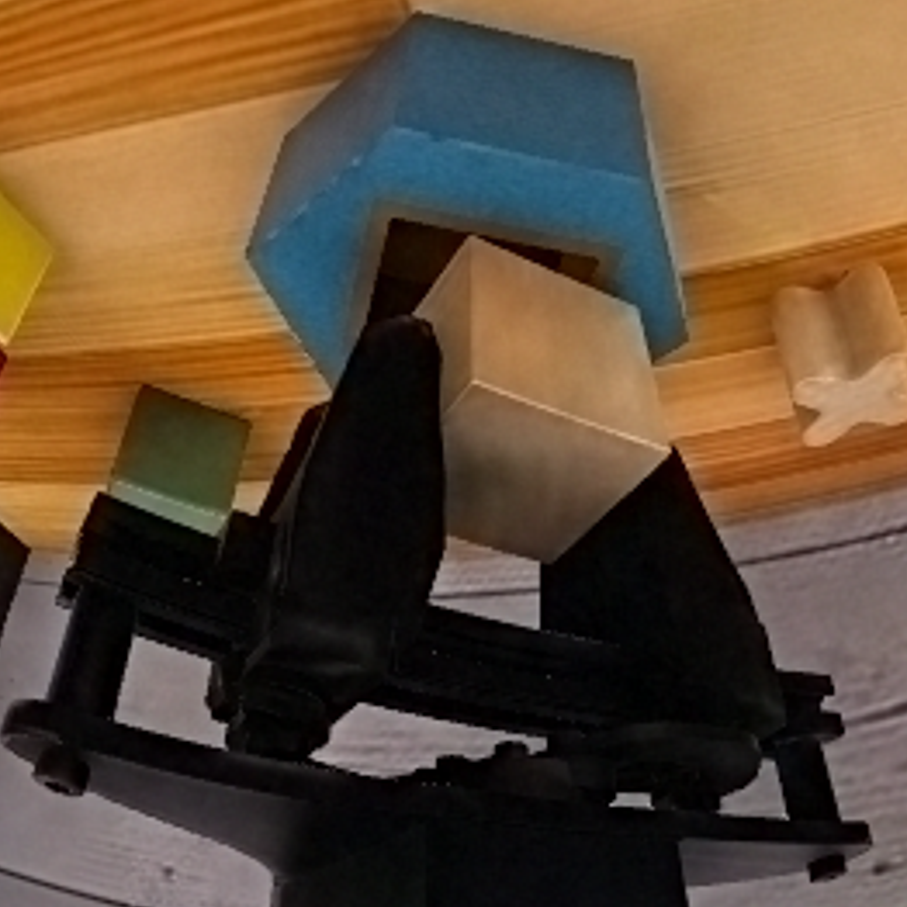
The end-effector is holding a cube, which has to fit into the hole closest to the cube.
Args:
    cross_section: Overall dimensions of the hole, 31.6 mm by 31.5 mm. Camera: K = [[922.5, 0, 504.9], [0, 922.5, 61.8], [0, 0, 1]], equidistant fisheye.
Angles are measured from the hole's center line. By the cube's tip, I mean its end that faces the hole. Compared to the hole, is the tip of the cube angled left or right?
Left.
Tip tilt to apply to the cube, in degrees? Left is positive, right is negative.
-3°
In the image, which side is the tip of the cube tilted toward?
Left
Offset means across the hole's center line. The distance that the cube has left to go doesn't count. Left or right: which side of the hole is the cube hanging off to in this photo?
right
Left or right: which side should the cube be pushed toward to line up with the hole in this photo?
left
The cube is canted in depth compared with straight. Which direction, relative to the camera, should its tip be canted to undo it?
Toward the camera
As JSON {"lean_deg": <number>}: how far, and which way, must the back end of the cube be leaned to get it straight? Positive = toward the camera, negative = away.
{"lean_deg": -8}
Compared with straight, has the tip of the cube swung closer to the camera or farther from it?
farther
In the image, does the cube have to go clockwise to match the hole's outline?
No.
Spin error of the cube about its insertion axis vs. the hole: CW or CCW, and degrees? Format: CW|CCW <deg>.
CW 17
